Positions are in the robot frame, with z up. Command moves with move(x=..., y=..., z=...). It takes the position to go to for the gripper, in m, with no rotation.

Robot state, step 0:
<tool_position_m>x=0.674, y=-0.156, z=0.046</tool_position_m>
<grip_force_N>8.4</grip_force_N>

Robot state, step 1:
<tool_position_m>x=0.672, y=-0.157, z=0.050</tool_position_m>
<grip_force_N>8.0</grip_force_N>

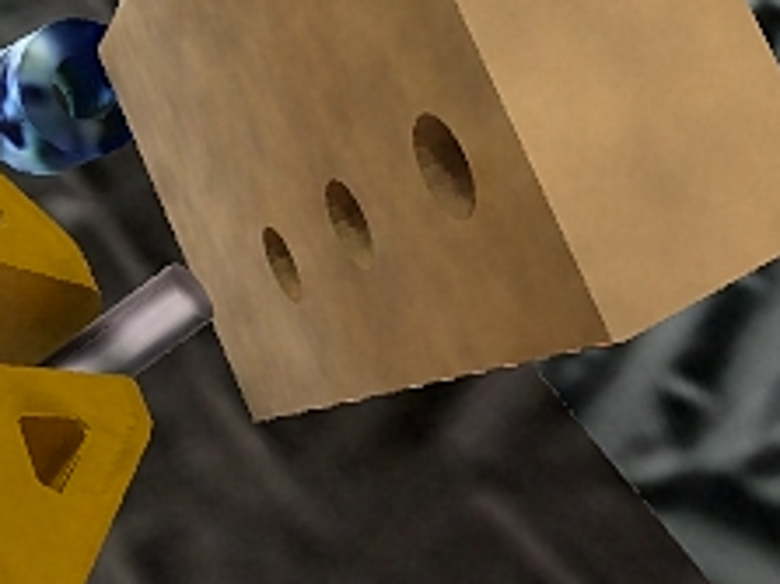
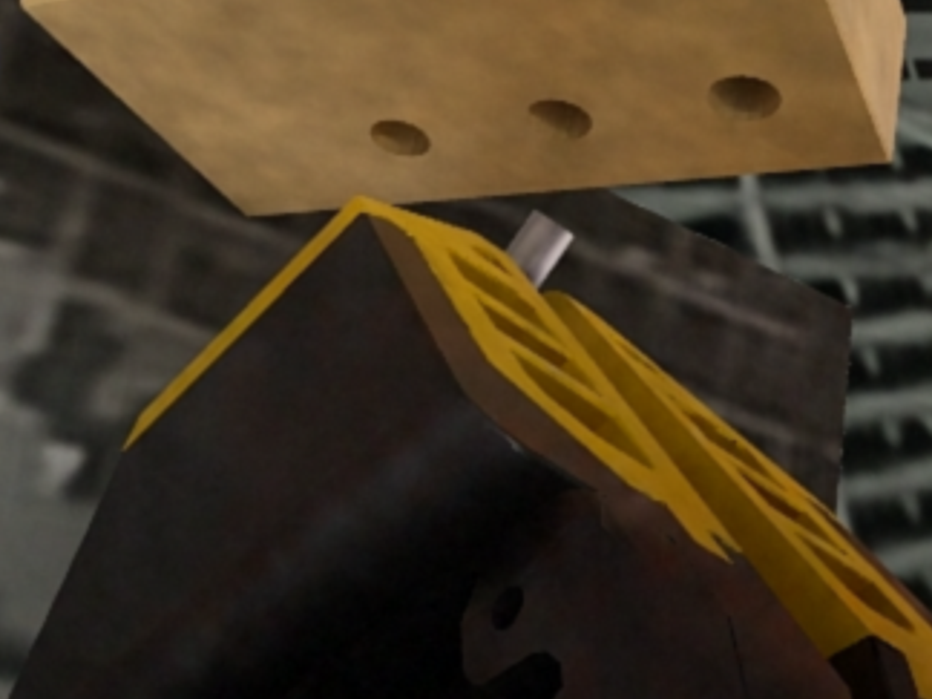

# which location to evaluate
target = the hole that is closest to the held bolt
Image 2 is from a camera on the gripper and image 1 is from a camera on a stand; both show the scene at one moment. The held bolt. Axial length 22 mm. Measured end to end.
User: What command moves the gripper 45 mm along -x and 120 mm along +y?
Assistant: move(x=0.627, y=-0.037, z=0.050)
